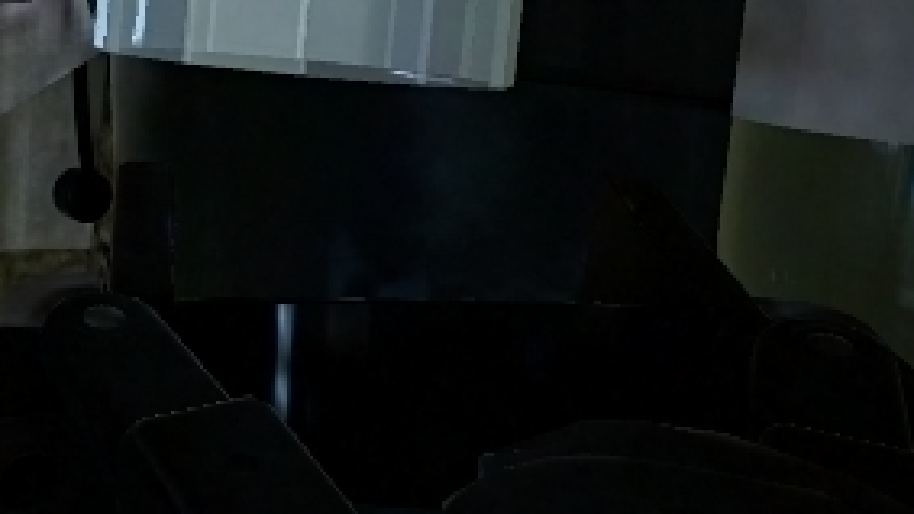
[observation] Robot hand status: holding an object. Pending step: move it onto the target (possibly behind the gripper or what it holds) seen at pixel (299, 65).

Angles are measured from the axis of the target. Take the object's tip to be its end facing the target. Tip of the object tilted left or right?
Left

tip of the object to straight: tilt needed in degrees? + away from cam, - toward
-13.4°

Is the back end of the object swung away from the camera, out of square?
No

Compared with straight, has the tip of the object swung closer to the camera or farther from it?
farther

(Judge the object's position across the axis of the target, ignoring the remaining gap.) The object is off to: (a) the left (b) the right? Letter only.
b

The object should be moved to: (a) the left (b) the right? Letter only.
a
